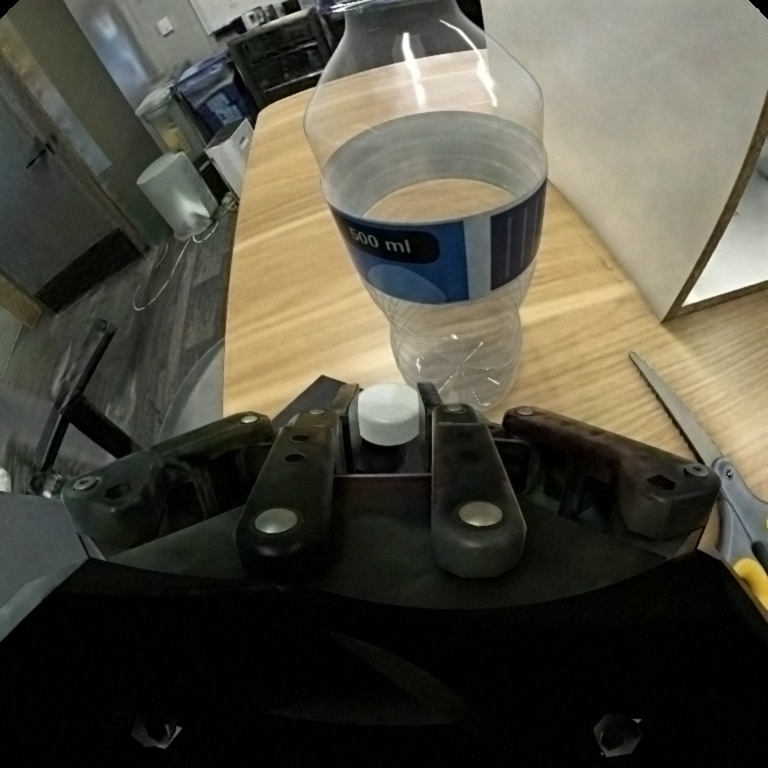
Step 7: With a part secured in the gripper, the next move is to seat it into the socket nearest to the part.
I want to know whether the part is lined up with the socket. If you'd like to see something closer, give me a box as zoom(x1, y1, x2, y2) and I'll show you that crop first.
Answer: zoom(340, 360, 480, 500)
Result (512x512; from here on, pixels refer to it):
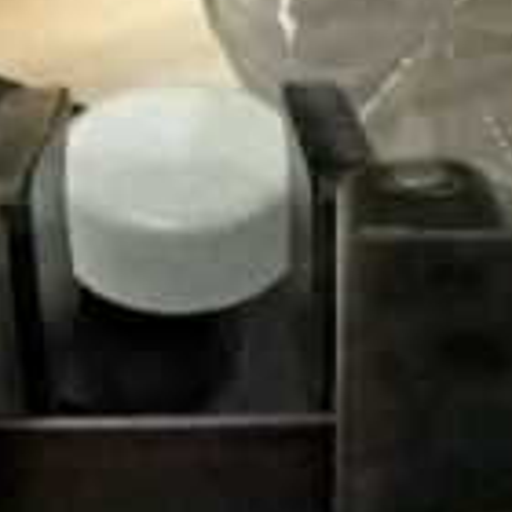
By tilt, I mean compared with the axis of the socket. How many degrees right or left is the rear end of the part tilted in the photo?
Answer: 10° left.
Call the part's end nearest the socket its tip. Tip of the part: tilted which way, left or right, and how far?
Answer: 10° to the right
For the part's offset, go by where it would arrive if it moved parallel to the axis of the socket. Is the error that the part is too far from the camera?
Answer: Yes
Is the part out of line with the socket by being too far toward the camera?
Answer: No
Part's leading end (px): (180,231)
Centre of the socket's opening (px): (131,329)
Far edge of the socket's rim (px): (144,254)
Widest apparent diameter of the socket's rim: 236 px
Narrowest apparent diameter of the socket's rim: 163 px
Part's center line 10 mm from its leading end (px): (177,154)
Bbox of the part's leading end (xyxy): [60, 159, 300, 312]
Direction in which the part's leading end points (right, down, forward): [0.04, 0.83, 0.55]
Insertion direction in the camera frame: [-0.13, 0.82, 0.55]
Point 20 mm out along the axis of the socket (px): (153,190)
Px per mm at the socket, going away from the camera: 6.2
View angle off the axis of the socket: 46°
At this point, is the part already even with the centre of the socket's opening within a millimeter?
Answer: No
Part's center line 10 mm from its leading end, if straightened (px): (194,155)
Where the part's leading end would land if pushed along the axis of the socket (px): (163,329)
